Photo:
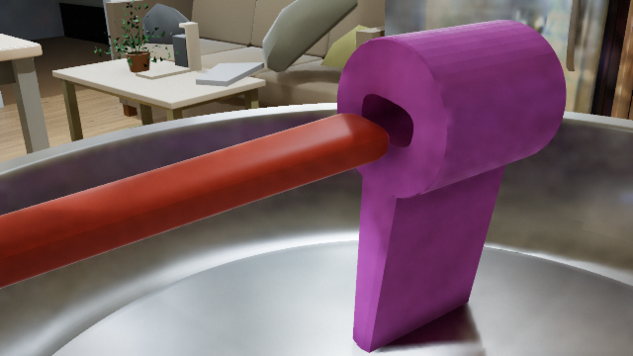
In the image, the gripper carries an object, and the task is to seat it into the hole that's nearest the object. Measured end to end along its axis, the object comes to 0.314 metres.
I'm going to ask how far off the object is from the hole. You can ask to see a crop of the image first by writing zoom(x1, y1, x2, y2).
zoom(180, 0, 490, 310)
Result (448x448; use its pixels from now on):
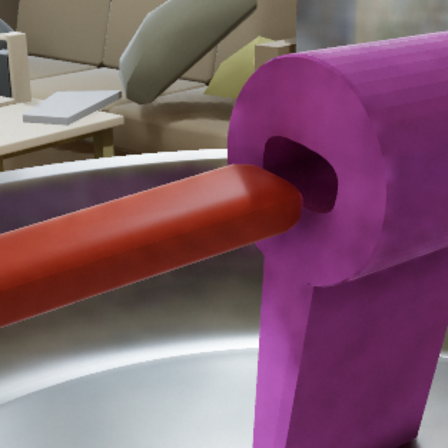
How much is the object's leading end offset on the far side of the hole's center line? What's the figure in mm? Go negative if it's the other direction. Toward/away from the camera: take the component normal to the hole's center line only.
+4.3
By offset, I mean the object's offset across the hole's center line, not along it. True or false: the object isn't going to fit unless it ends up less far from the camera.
True
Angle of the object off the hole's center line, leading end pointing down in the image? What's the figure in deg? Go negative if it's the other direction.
-3
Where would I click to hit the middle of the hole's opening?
(298,174)
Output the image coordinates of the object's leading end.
(282,189)
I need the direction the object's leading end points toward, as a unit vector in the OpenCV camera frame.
[0.80, -0.28, 0.53]
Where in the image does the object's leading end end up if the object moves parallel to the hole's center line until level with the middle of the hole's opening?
(285,189)
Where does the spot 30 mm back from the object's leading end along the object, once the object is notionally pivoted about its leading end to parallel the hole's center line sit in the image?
(134,228)
